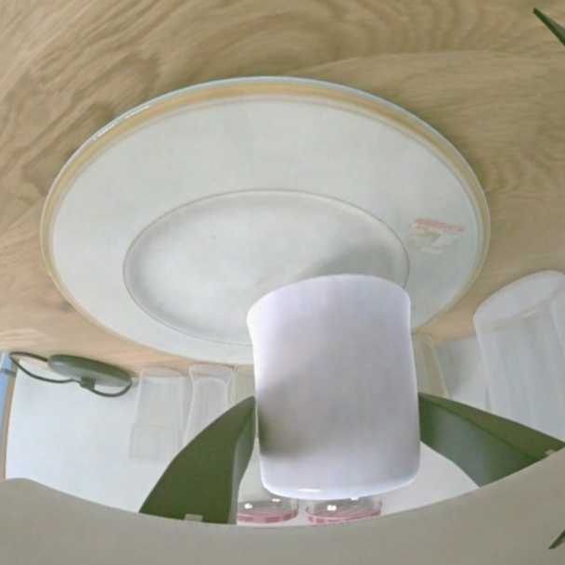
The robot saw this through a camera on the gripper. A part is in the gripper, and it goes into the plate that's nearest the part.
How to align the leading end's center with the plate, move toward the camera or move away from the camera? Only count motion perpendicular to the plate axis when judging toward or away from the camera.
away
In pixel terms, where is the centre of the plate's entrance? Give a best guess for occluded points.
(266, 311)
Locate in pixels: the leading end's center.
(329, 318)
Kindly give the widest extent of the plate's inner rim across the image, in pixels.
416 px
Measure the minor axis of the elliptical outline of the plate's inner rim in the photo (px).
250 px
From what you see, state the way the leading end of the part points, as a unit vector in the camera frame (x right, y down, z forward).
[-0.01, -0.87, 0.49]
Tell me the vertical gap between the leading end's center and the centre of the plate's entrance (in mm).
15 mm
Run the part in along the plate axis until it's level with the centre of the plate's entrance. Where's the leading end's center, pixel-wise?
(326, 292)
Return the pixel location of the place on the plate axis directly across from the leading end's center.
(266, 335)
